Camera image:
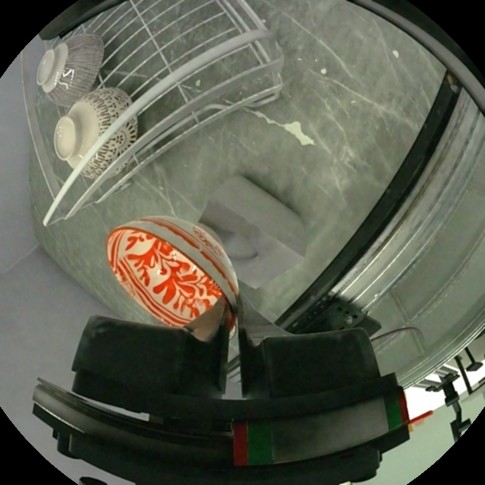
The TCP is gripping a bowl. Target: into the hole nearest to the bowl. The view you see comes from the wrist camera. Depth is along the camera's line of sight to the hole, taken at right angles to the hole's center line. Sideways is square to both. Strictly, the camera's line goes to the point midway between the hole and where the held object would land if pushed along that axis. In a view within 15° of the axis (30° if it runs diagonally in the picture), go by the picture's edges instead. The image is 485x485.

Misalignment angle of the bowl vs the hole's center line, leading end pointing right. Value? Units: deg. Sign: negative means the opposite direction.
5
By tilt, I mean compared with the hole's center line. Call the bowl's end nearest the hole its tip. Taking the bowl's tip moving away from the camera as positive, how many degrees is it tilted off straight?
9°
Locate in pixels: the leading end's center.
[200, 243]
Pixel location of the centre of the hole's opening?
[230, 251]
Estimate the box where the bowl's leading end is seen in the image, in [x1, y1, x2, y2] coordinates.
[179, 221, 224, 263]
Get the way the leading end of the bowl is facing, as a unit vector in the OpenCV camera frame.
[0.32, -0.57, 0.75]
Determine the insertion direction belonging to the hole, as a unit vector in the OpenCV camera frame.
[0.32, -0.71, 0.63]
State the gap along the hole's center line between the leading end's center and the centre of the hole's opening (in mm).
6.8 mm
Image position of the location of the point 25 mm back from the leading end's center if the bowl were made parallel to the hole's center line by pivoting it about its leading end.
[188, 264]
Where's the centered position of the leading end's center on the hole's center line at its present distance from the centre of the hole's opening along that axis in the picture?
[228, 256]
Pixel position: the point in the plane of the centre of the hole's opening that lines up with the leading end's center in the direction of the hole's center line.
[203, 238]
